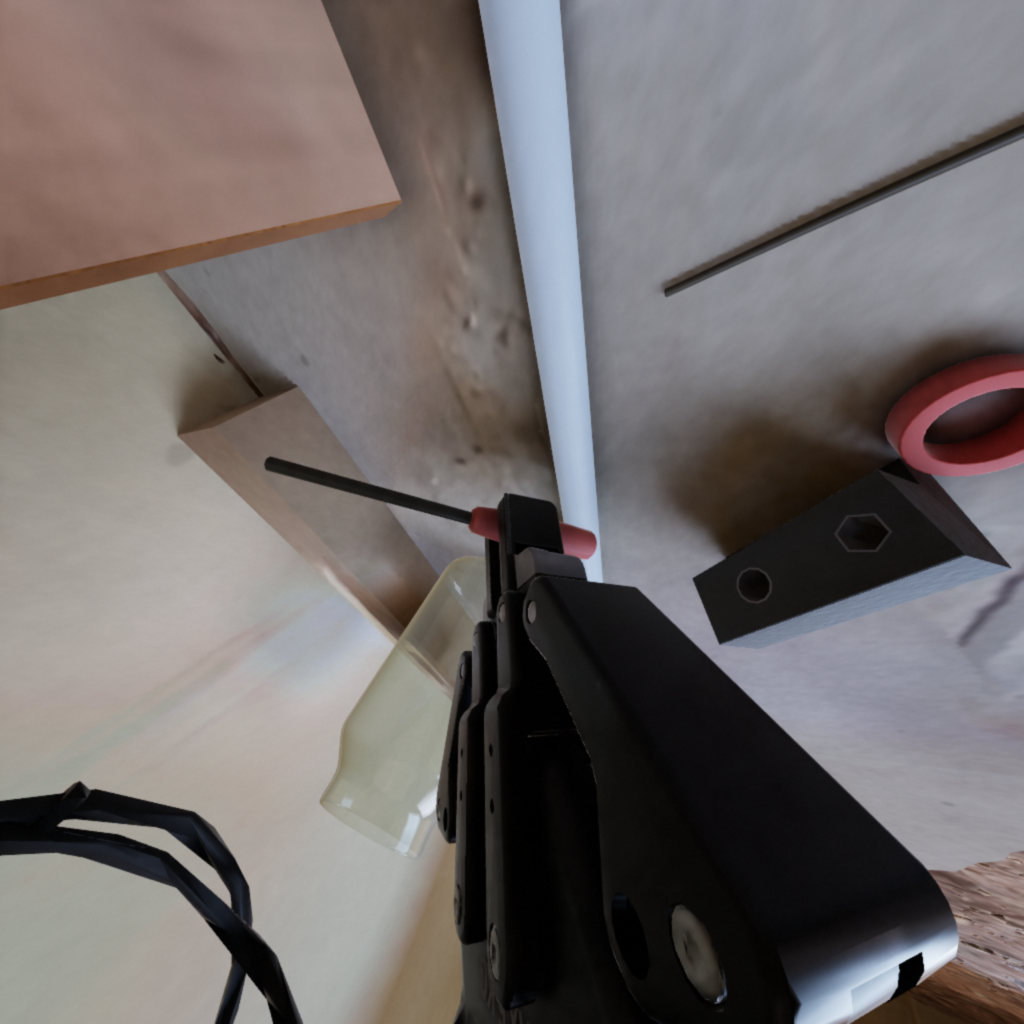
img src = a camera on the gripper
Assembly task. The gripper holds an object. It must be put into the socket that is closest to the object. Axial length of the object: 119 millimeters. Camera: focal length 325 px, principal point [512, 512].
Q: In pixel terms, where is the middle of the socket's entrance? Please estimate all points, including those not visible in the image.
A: [753, 585]

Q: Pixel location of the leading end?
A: [591, 546]

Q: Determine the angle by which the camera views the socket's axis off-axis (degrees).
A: 36

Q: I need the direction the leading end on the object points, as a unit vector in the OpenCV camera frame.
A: [0.93, 0.25, 0.26]

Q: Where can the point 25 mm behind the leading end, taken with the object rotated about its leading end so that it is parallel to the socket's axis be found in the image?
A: [535, 536]

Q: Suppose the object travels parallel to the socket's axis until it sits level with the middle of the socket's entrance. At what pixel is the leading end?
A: [787, 583]

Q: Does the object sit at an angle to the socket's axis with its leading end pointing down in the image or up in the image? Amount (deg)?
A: 3° down

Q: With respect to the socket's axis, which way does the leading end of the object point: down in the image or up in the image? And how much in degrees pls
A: 3° down

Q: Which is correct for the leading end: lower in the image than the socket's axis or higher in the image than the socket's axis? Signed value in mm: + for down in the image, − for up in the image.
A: -4

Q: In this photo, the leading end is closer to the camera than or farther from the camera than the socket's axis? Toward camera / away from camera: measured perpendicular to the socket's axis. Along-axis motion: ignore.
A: closer

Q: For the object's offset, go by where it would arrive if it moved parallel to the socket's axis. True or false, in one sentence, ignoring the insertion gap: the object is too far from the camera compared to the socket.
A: False, it is not too far from the camera.

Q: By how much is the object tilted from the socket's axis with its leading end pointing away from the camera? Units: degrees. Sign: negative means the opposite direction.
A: -1
